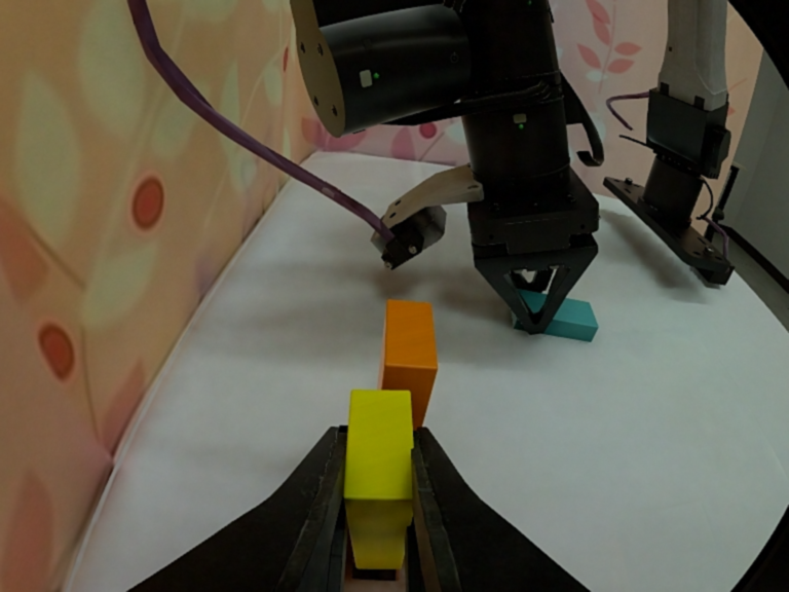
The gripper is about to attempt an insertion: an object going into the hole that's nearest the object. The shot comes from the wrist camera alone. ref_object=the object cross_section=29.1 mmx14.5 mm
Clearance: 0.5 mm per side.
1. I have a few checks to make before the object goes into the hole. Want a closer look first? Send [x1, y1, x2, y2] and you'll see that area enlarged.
[250, 332, 510, 592]
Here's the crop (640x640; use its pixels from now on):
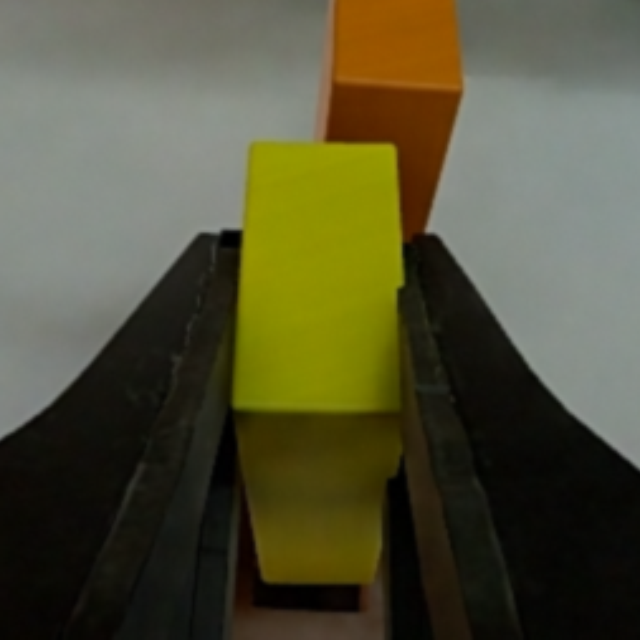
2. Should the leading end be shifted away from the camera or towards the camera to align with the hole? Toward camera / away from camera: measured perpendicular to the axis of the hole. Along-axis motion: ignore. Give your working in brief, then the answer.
Leading end at (318, 487), hole at (313, 510)
Gap along the axis ≈ 3.2 mm
Pushed straight in, it lands at (316, 494)
Its miss has a component of 16.6 px away from the camera
Scale that way ≈ 6.42 px/mm
Offset = 16.6 / 6.42 = 2.6 mm
Answer: Towards
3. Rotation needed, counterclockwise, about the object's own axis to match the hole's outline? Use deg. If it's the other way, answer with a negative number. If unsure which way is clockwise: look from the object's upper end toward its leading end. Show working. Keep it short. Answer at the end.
Across its leading end, its midline runs from (265, 486) to (370, 487)
Matched to the hole, that would run from (265, 484) to (370, 489)
So it's rolled about 2° counterclockwise
Answer: -2
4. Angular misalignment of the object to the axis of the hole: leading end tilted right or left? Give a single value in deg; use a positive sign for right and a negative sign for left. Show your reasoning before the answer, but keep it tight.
Leading end at (318, 487)
50 mm back along its center line: (320, 315)
If it were straight, that would be at (354, 322)
The difference has a component of 34.2 px left
At about 10.48 px/mm, that's 34.2 / 10.48 = 3.3 mm
Its upper end leans asin(3.3 / 50) = 4° that way, so its leading end points right
Answer: +4
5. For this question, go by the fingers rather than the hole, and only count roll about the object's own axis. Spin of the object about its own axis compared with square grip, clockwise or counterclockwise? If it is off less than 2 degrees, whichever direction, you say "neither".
neither
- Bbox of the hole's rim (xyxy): [251, 413, 370, 613]
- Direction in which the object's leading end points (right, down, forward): [-0.04, 0.81, 0.59]
